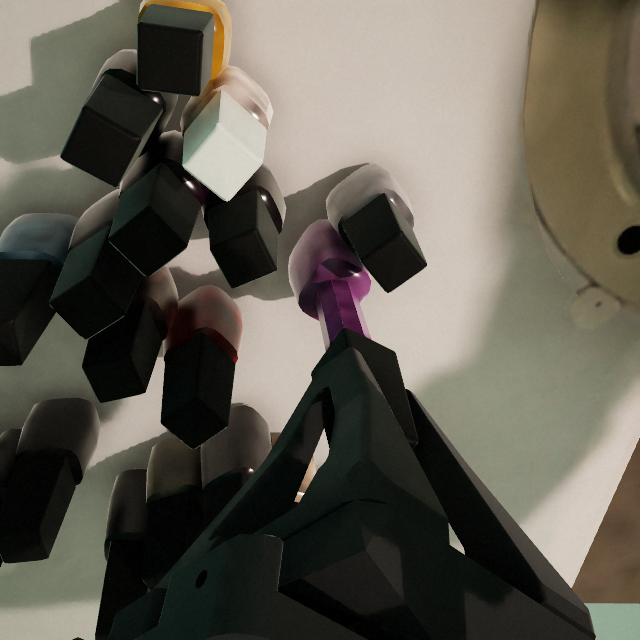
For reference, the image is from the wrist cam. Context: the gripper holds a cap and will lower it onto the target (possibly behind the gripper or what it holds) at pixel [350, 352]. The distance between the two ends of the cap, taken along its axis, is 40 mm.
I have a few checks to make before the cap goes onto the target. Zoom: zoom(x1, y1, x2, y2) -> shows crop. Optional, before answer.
zoom(280, 300, 400, 420)
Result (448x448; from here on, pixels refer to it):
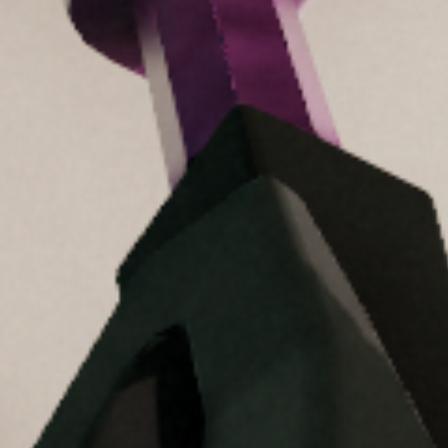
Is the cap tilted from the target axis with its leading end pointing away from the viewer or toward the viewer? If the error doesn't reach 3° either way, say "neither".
neither
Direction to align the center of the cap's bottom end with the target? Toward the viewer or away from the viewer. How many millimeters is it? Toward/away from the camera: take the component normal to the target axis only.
away, 1.5 mm
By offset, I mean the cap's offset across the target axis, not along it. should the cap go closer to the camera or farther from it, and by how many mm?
farther from the camera, 1.5 mm
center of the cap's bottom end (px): (273, 238)
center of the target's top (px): (262, 195)
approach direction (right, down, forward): [-0.10, -0.50, 0.86]
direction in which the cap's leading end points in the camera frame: [-0.10, -0.50, 0.86]
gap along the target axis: 8.7 mm
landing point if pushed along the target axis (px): (258, 181)
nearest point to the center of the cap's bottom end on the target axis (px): (277, 253)
